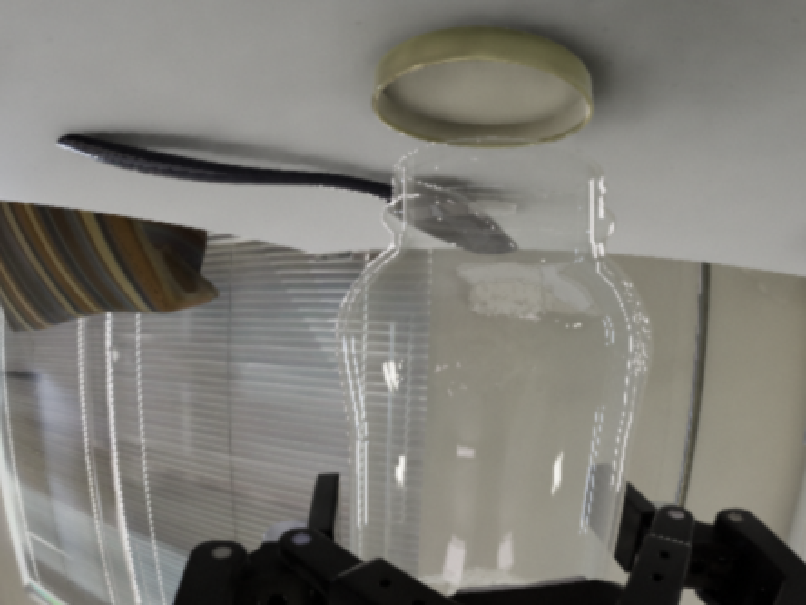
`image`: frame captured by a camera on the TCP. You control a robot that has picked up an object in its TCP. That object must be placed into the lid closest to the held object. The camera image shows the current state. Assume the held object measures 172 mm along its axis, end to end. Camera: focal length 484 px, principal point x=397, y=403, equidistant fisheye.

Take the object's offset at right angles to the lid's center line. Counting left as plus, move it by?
4.7 mm
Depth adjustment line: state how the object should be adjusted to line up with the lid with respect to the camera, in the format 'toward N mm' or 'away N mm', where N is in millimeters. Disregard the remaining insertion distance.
away 5.3 mm
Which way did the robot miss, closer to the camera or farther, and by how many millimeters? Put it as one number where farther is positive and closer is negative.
-5.3 mm
